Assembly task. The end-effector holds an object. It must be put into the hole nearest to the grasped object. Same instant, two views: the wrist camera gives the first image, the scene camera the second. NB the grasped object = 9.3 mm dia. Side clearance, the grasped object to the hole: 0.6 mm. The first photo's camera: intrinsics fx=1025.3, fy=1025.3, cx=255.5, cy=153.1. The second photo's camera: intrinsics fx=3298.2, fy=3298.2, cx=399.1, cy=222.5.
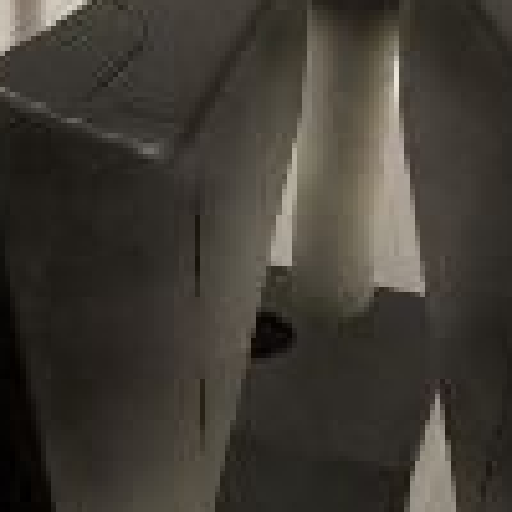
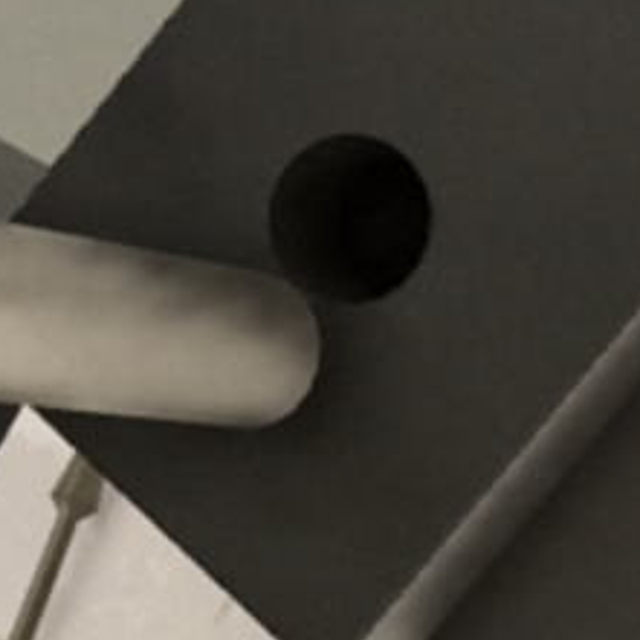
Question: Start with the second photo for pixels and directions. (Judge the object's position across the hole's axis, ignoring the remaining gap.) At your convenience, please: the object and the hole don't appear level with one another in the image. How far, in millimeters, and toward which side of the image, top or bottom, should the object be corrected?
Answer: Toward the top, 8.3 mm

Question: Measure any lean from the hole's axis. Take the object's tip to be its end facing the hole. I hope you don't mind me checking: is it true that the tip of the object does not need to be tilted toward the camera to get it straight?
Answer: Yes

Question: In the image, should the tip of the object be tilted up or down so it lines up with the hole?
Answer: up

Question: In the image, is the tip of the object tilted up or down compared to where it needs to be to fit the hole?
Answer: down

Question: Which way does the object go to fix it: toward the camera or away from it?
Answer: Toward the camera, 3.5 mm.

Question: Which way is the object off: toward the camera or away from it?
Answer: Away from the camera, 3.5 mm.
